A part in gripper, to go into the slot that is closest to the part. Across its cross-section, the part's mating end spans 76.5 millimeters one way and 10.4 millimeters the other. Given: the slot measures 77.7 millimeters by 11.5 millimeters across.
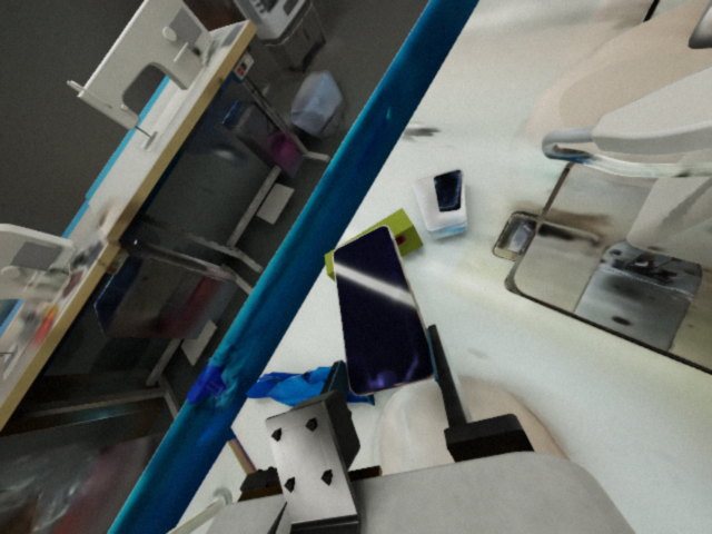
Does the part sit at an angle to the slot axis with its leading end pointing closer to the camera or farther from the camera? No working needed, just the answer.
closer

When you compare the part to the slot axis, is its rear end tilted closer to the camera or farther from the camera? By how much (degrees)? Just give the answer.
10° farther

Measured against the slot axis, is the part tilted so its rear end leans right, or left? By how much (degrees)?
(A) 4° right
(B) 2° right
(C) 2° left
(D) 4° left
D

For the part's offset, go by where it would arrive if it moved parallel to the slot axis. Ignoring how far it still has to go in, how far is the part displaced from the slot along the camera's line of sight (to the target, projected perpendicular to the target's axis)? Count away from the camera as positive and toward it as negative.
-35 mm
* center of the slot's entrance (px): (376, 253)
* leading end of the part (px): (359, 238)
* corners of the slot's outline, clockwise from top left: (348, 265), (401, 235), (404, 241), (353, 270)
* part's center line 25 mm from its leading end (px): (363, 255)
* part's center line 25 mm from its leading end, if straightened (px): (364, 252)
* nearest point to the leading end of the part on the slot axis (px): (376, 256)
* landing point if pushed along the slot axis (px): (359, 236)
